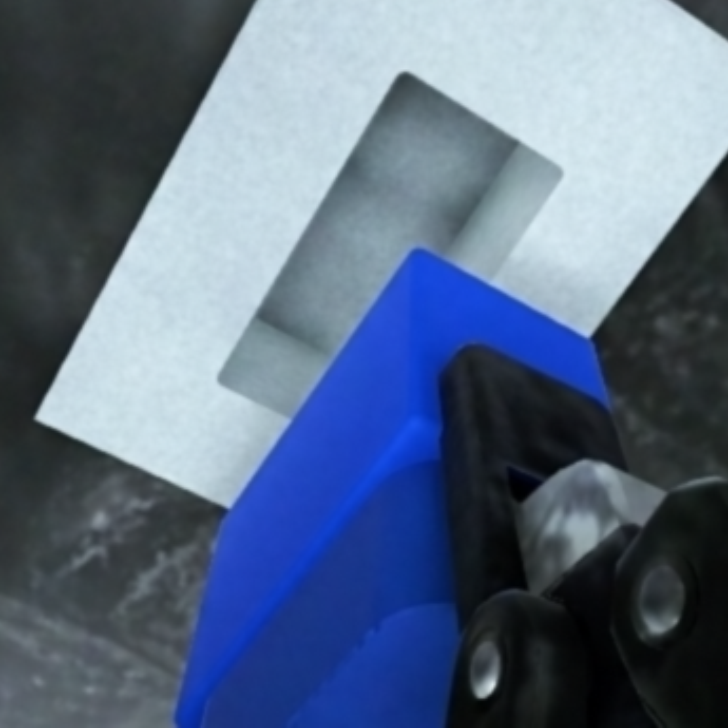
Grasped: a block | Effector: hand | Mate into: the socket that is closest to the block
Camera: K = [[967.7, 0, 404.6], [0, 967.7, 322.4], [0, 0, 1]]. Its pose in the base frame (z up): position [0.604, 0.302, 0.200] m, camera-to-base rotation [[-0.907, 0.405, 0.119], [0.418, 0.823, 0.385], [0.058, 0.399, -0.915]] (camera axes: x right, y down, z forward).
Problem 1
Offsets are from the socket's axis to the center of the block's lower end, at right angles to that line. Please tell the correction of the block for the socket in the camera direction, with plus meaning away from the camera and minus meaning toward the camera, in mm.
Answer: -18 mm

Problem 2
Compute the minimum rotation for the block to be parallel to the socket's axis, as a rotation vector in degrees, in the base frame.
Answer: [7, -8, 0]

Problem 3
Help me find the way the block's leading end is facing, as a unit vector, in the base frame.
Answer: [-0.13, -0.12, -0.98]

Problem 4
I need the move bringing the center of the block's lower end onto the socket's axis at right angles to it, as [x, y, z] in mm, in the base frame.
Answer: [-6.9, -16.3, 0.0]

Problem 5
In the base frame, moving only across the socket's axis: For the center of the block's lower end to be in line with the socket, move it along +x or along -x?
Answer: -x

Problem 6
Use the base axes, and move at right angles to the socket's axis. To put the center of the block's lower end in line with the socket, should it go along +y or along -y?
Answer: -y

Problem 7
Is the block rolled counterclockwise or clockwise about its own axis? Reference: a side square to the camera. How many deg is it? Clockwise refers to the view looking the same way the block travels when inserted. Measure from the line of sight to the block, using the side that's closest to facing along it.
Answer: clockwise, 29 degrees

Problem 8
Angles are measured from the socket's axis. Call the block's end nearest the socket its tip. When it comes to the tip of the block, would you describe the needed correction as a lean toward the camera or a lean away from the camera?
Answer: Away
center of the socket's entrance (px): (384, 279)
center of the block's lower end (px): (394, 440)
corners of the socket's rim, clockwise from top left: (401, 67), (567, 170), (369, 459), (213, 381)
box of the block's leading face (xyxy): [218, 243, 597, 593]
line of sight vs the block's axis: 40 degrees
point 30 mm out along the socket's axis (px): (392, 354)
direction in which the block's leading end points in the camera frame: [0.01, -0.54, 0.84]
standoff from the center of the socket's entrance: 24 mm
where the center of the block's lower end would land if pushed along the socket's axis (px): (388, 371)
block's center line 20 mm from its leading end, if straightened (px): (401, 513)
